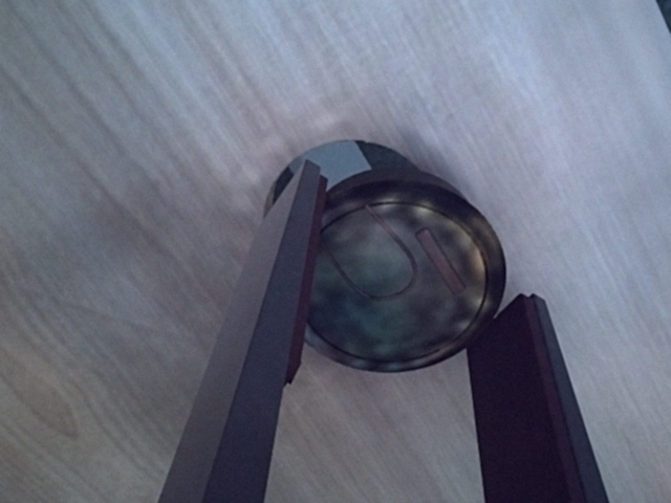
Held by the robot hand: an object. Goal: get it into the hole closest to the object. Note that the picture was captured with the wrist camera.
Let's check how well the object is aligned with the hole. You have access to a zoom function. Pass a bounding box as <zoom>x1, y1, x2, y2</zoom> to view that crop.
<zoom>260, 60, 650, 450</zoom>
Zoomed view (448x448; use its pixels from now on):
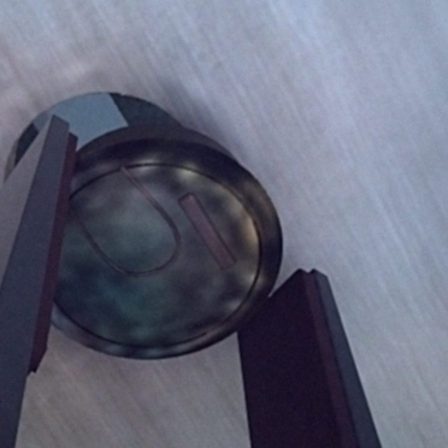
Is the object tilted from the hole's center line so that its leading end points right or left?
Left
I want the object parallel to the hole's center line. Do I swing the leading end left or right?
Right
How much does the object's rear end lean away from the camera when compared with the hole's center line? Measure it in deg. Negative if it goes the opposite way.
7
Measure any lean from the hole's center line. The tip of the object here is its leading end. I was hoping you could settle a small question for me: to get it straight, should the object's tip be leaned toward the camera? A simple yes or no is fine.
No
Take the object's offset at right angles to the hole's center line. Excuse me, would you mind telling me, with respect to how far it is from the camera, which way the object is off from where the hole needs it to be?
Too near the camera
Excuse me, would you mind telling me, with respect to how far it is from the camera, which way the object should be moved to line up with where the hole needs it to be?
Farther from the camera
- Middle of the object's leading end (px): (149, 219)
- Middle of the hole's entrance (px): (105, 193)
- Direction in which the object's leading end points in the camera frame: [0.01, -0.51, 0.86]
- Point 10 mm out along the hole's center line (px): (103, 211)
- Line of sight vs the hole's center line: 21°
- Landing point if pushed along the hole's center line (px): (149, 191)
